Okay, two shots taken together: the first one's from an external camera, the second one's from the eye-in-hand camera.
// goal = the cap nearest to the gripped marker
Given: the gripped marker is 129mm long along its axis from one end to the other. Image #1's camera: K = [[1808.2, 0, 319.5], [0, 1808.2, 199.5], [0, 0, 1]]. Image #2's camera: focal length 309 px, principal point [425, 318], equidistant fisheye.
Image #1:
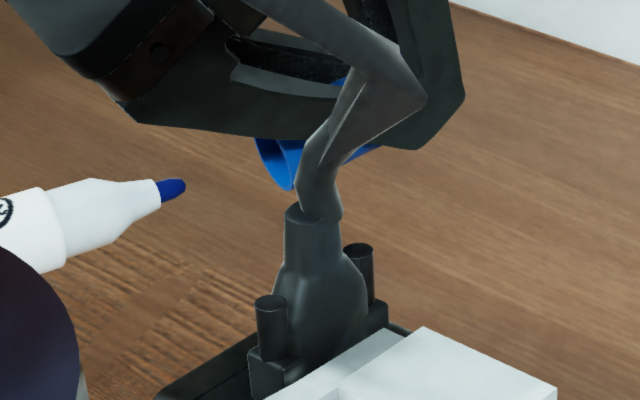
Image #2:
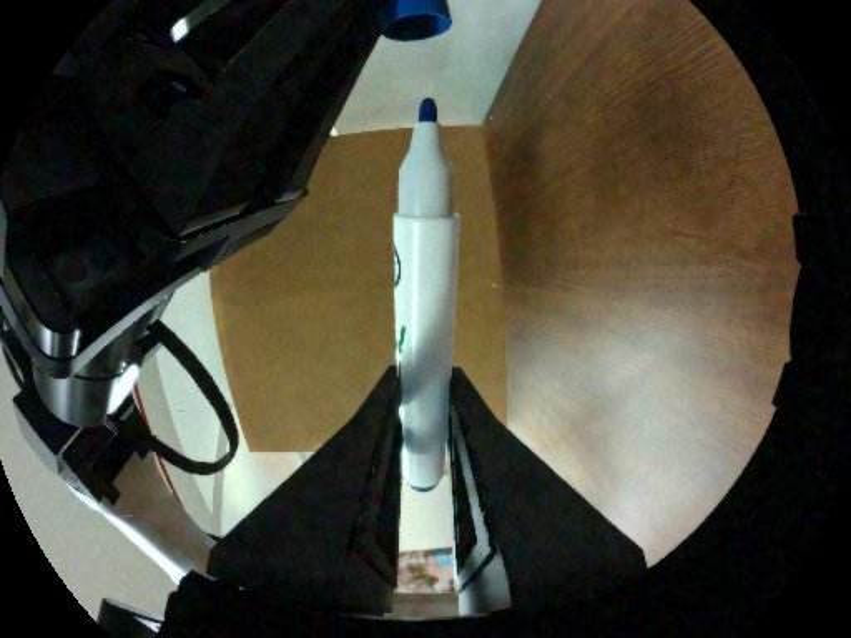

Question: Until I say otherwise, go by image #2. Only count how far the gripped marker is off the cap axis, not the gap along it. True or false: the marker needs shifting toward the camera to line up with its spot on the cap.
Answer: True
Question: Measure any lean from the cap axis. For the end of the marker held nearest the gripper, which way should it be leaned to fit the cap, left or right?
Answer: right
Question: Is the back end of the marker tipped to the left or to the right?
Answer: left
